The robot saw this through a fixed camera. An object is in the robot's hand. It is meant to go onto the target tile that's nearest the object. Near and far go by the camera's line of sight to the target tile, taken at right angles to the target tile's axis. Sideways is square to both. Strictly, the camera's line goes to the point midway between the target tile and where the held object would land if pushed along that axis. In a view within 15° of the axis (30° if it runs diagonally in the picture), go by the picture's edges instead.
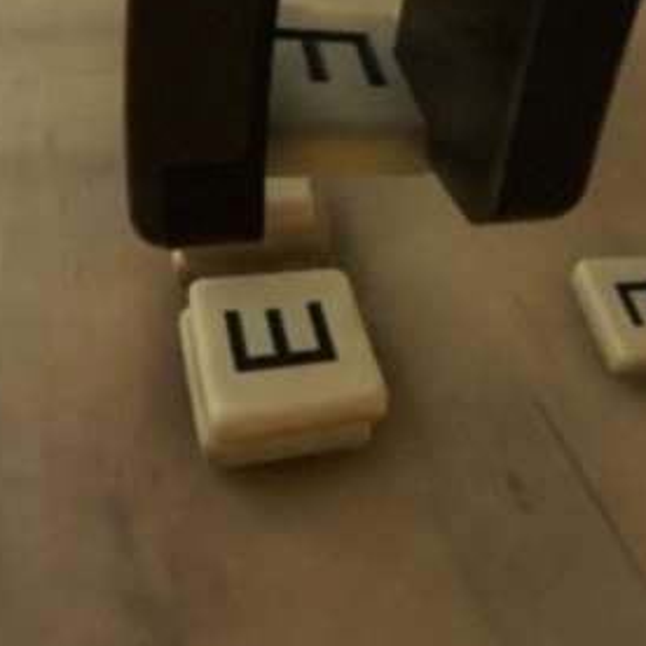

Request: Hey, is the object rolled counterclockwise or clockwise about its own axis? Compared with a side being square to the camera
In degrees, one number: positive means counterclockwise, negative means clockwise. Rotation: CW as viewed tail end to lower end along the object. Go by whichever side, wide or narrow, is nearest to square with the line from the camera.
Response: 14

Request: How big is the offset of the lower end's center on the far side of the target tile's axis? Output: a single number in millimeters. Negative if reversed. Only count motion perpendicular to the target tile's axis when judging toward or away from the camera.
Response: 0.3

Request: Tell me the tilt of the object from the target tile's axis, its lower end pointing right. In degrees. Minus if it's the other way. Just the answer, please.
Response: -1

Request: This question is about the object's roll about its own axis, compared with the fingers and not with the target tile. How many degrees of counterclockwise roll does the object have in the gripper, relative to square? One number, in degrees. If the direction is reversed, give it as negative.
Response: -1
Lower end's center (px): [302, 102]
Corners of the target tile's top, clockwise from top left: [186, 275], [345, 262], [393, 397], [211, 425]
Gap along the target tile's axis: 29.4 mm
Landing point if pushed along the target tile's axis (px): [285, 334]
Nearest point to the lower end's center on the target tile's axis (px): [299, 104]
